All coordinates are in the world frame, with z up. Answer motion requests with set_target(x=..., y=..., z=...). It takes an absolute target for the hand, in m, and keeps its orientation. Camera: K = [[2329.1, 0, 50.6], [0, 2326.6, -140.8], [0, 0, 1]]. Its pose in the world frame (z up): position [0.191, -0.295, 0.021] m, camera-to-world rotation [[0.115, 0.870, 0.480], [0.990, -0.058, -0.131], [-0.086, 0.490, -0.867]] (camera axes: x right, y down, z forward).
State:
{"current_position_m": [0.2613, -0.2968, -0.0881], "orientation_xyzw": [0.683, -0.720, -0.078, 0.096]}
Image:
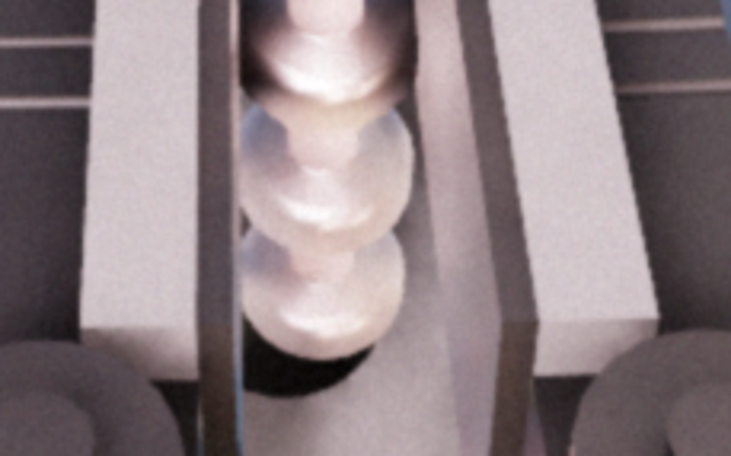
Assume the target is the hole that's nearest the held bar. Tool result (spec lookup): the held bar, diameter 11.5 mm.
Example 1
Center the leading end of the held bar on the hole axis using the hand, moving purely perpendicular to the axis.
set_target(x=0.2612, y=-0.2995, z=-0.0882)
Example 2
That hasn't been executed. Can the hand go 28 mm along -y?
set_target(x=0.2613, y=-0.3248, z=-0.0881)
